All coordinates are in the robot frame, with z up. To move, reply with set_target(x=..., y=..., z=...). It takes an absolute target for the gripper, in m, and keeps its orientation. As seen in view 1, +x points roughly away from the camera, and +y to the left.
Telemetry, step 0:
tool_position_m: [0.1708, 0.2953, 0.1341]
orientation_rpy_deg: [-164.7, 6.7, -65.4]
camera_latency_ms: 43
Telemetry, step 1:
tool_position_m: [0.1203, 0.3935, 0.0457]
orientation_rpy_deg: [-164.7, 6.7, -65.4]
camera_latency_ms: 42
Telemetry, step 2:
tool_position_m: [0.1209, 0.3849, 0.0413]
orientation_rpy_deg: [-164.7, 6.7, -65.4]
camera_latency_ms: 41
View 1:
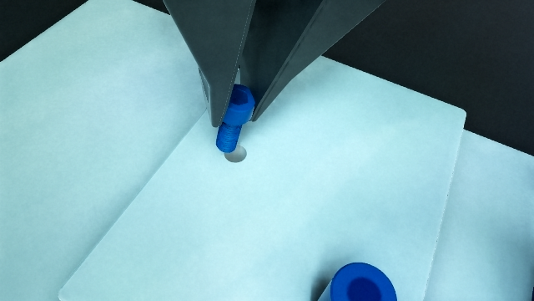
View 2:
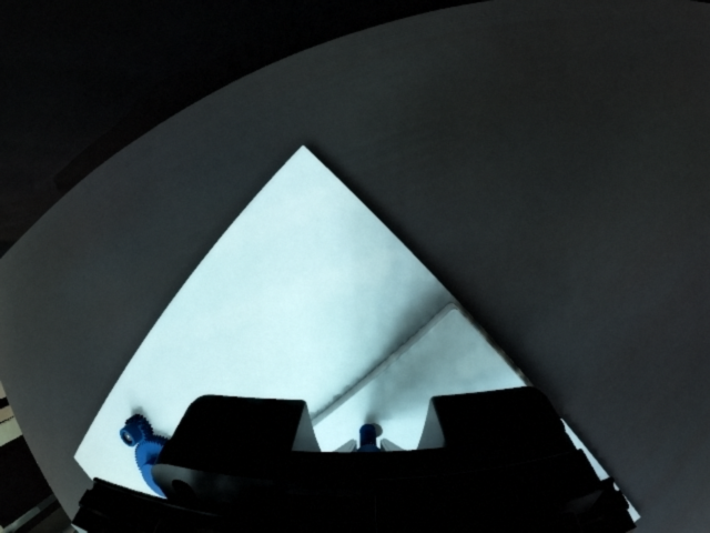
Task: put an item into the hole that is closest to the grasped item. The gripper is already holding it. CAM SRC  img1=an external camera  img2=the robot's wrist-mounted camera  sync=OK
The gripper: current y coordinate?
0.3849 m

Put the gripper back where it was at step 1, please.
set_target(x=0.1203, y=0.3935, z=0.0457)
